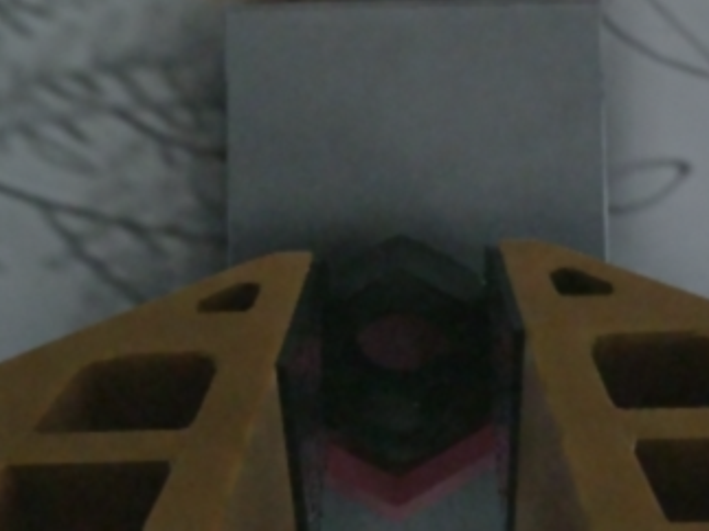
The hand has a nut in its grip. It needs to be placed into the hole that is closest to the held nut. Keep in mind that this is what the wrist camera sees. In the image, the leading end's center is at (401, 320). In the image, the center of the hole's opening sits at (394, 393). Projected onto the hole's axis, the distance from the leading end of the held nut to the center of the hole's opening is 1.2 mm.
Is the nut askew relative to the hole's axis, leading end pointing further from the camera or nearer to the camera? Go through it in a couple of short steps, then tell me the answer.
Leading end at (401, 320)
10 mm back along its center line: (401, 367)
If it were straight, that would be at (400, 355)
The difference has a component of 12.4 px further from the camera
At about 10.43 px/mm, that's 12.4 / 10.43 = 1.2 mm
Its rear end leans asin(1.2 / 10) = 7° that way, so its leading end points nearer to the camera
Answer: nearer
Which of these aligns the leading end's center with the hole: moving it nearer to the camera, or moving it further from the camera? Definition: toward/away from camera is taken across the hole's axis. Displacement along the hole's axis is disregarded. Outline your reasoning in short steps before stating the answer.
Leading end at (401, 320), hole at (394, 393)
Gap along the axis ≈ 1.2 mm
Pushed straight in, it lands at (402, 316)
Its miss has a component of 77.4 px nearer to the camera
Scale that way ≈ 9.26 px/mm
Offset = 77.4 / 9.26 = 8.4 mm
Answer: further
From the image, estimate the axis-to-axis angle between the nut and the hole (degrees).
7°
